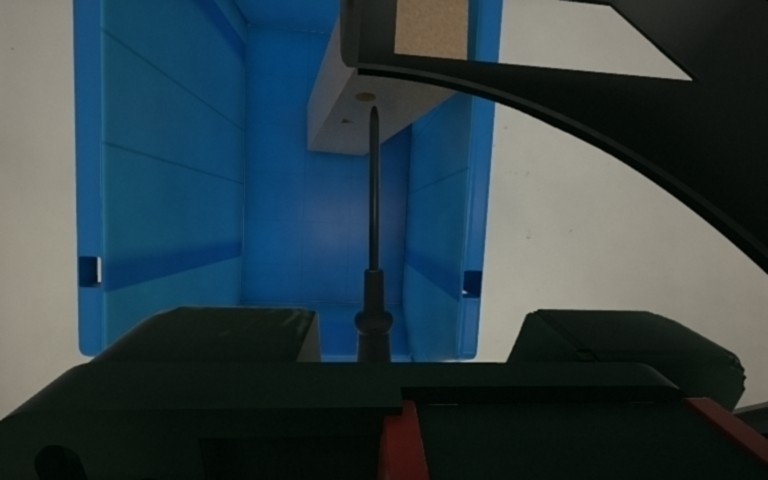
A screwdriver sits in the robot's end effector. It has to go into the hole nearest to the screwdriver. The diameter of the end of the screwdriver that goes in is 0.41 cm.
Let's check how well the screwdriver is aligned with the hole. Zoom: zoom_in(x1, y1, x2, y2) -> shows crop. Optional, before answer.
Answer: zoom_in(330, 70, 430, 170)
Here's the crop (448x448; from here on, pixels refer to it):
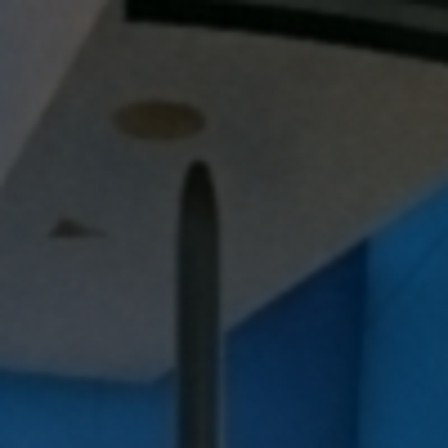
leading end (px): (198, 161)
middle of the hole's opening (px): (159, 121)
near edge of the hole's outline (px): (158, 100)
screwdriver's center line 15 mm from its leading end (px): (198, 338)
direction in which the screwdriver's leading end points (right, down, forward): [0.00, -1.00, -0.08]
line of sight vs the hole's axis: 67.3°
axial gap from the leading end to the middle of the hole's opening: 4 mm
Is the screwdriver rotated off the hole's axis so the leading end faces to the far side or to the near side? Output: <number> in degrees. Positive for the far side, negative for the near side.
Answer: -0.7
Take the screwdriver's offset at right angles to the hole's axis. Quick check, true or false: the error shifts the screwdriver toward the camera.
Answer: True
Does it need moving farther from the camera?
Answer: Yes.
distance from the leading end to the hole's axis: 4 mm
